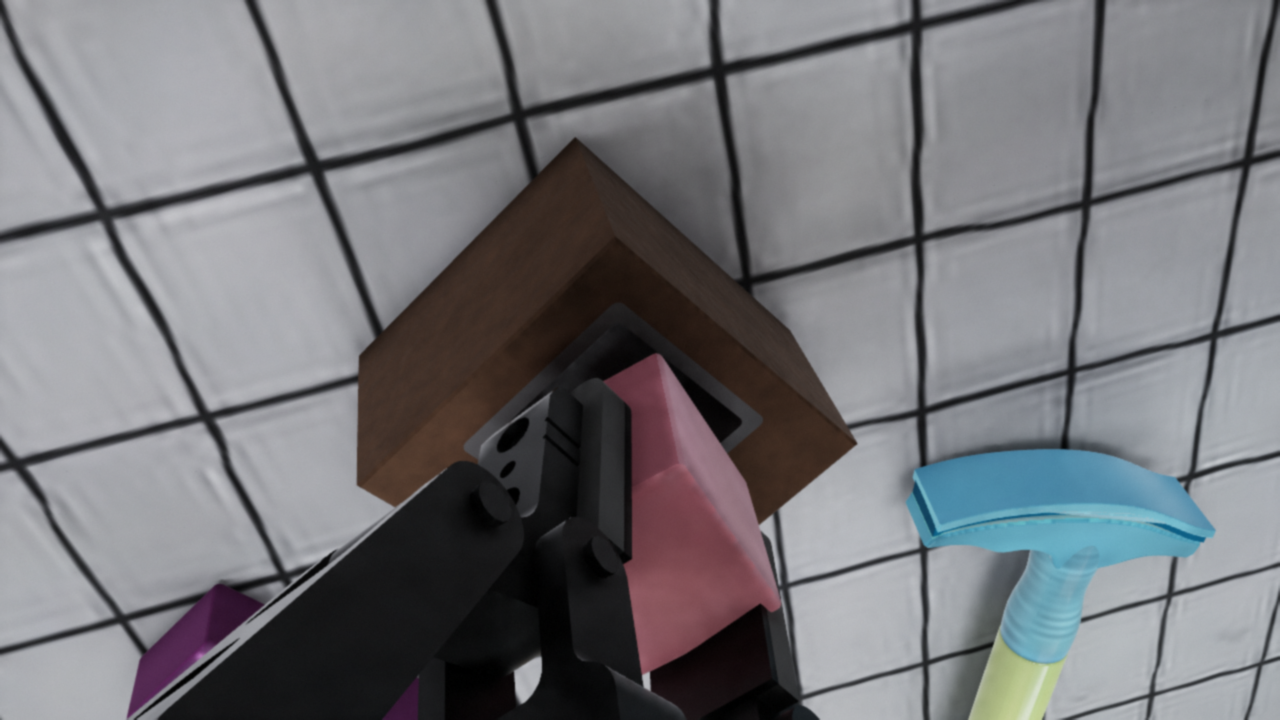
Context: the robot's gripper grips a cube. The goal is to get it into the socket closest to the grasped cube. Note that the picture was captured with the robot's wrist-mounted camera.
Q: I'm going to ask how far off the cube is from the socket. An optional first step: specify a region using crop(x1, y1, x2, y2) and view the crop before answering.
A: crop(360, 240, 790, 670)
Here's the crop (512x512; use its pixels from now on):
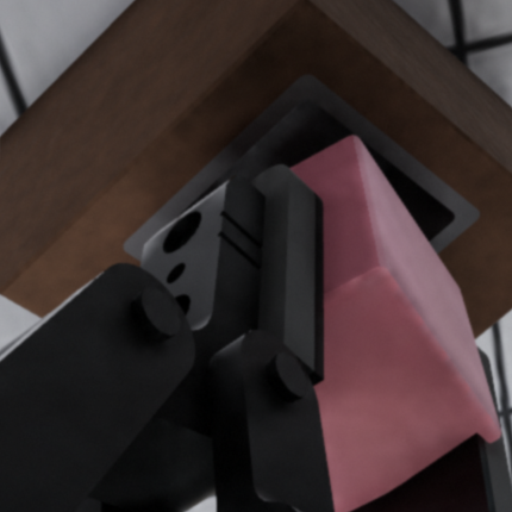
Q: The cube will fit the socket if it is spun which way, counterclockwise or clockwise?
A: counterclockwise
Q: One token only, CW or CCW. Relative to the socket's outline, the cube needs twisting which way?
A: CCW
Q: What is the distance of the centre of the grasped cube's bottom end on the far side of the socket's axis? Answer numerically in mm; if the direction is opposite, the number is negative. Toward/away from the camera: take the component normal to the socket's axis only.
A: 2
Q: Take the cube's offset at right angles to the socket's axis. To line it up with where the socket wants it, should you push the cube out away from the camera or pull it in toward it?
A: Pull in
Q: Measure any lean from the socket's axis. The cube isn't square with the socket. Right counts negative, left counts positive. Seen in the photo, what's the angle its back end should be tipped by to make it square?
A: -5.4°
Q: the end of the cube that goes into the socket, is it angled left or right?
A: right
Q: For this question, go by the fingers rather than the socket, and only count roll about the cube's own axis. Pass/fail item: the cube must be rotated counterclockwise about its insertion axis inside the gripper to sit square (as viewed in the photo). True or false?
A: True
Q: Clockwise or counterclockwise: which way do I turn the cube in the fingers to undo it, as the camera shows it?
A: counterclockwise
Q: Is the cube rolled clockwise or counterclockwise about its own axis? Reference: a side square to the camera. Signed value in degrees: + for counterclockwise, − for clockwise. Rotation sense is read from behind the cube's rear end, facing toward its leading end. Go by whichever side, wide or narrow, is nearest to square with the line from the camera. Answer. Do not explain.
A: 24.1
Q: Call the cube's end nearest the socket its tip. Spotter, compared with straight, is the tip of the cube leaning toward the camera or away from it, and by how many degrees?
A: Away from the camera, 5.6°
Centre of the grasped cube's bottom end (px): (315, 262)
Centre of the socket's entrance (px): (306, 230)
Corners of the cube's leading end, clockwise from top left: (162, 234), (355, 129), (462, 289), (280, 382)
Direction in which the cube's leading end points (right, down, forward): [-0.09, -0.49, 0.87]
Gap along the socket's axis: 5 mm
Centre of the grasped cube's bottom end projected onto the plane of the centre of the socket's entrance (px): (309, 242)
